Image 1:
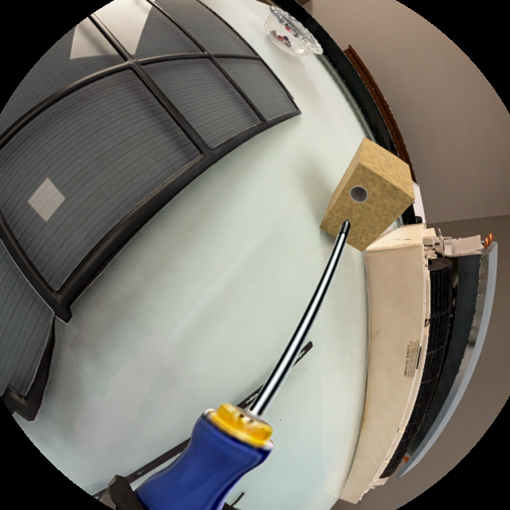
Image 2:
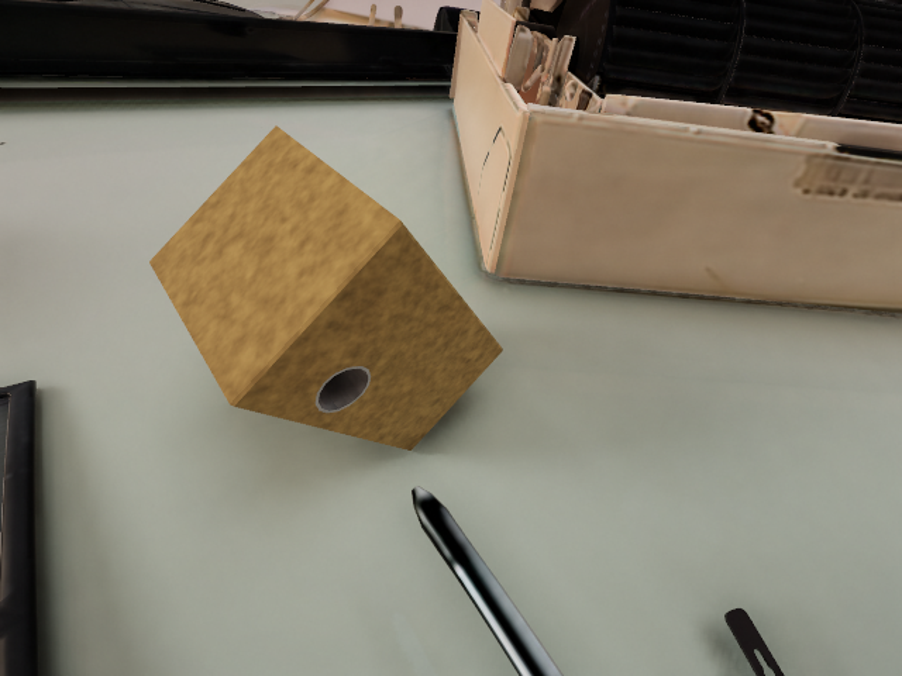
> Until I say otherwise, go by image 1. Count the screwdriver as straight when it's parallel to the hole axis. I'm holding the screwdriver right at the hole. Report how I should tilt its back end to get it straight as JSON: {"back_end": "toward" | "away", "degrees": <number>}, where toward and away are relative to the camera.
{"back_end": "away", "degrees": 5.9}

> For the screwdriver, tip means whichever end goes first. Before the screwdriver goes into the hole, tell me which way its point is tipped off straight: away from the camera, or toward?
Away

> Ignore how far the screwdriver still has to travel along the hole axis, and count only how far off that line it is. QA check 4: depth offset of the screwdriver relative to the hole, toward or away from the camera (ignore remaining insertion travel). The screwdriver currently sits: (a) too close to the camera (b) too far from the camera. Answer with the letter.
b

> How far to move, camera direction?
1.9 mm toward the camera.

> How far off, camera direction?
1.9 mm too far from the camera.

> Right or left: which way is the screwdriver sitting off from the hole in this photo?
left

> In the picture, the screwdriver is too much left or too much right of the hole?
Too much left

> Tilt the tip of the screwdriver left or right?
Left
